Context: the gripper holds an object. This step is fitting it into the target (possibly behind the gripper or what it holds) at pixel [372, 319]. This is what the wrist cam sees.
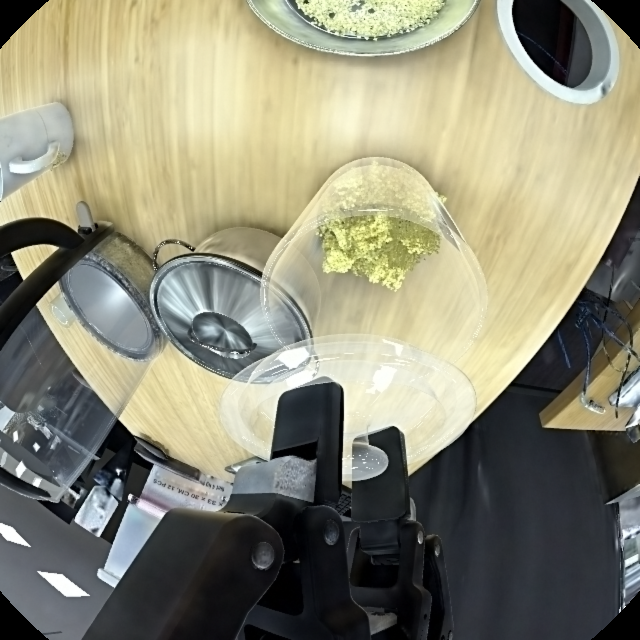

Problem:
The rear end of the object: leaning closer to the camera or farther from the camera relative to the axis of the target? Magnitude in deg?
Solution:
0°

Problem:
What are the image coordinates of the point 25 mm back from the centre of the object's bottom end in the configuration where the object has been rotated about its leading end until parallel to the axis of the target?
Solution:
(337, 461)

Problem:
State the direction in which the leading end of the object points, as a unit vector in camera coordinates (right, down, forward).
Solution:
[0.03, -0.67, 0.74]

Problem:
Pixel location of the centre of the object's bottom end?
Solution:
(347, 400)

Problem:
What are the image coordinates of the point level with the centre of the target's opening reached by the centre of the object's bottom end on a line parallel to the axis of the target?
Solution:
(353, 359)

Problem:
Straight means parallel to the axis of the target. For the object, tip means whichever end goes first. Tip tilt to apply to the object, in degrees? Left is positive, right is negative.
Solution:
-9°

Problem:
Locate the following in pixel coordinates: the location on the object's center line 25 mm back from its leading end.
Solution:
(348, 462)

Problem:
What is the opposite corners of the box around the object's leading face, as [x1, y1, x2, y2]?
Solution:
[248, 330, 444, 439]

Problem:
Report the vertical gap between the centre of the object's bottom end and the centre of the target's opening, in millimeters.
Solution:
21 mm

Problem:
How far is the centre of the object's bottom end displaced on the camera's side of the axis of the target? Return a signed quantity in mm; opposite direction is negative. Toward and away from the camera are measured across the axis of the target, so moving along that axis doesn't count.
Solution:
-24

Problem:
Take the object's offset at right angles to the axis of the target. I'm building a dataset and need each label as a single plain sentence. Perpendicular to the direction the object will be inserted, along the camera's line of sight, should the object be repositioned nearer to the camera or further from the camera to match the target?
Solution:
It should be repositioned nearer to the camera.

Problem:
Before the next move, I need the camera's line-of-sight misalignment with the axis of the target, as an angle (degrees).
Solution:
42°
